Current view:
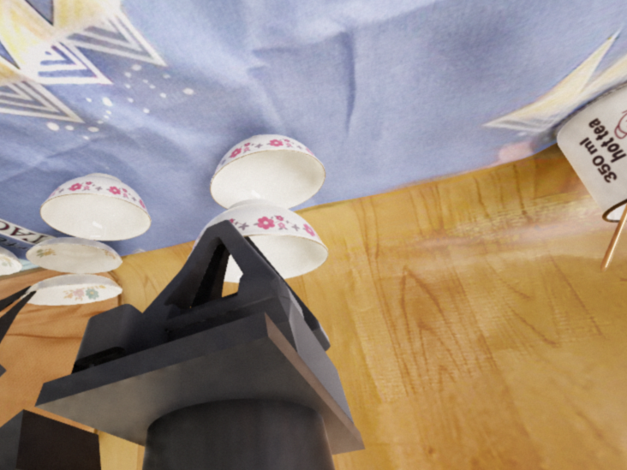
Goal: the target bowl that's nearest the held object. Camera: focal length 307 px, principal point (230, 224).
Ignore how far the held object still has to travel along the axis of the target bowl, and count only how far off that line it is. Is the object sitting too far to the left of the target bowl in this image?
Yes
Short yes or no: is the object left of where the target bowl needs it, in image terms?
Yes
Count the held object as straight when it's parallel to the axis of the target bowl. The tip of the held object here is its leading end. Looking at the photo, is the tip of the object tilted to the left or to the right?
To the right.
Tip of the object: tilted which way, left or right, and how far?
2° to the right
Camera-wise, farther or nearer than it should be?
Nearer
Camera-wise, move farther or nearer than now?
Farther
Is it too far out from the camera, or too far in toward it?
Too far in toward the camera, 17 mm.
